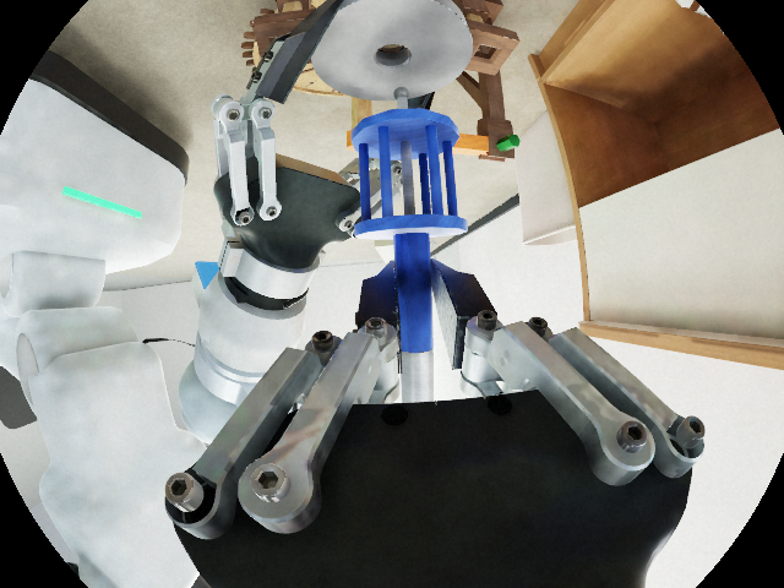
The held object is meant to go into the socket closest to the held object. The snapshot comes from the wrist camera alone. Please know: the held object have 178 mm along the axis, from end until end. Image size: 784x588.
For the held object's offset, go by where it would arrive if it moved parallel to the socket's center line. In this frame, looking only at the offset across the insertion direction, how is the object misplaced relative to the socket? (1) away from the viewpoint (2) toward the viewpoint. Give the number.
1
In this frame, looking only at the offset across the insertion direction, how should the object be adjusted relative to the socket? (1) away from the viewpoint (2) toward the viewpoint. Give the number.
2
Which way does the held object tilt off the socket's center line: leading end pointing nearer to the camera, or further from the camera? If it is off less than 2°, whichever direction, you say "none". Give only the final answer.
Nearer
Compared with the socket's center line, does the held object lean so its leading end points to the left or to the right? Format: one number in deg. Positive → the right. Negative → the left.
2
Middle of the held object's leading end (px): (401, 87)
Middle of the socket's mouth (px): (392, 56)
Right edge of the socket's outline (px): (410, 54)
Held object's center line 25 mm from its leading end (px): (404, 129)
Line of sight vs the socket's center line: 44°
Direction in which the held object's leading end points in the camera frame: [-0.05, -0.99, -0.11]
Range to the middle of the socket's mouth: 16.0 cm
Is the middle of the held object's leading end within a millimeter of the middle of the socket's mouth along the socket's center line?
No
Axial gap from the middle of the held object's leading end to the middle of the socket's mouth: 15.0 mm
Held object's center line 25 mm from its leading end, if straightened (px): (405, 127)
